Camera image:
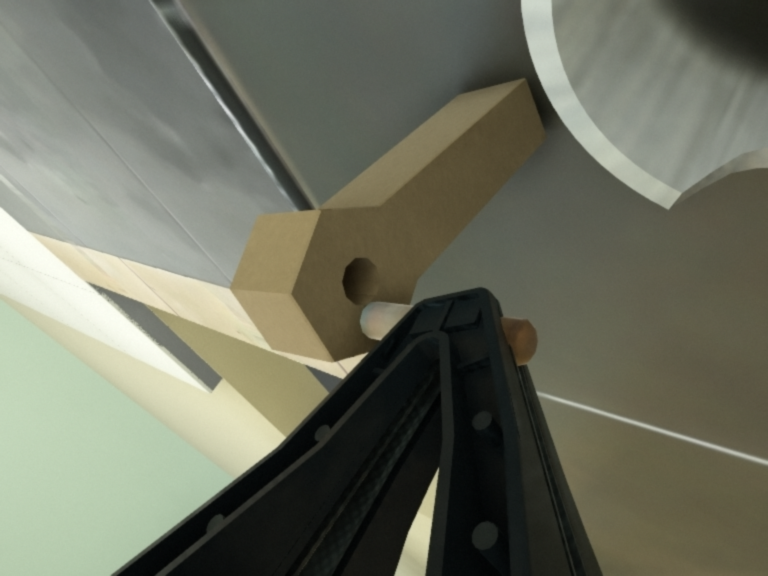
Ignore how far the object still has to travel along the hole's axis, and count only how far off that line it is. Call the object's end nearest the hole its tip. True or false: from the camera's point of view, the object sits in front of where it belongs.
False

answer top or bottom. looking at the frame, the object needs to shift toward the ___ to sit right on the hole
top

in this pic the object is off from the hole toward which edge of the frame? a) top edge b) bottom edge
b

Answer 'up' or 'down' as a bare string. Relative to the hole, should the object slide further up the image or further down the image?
up
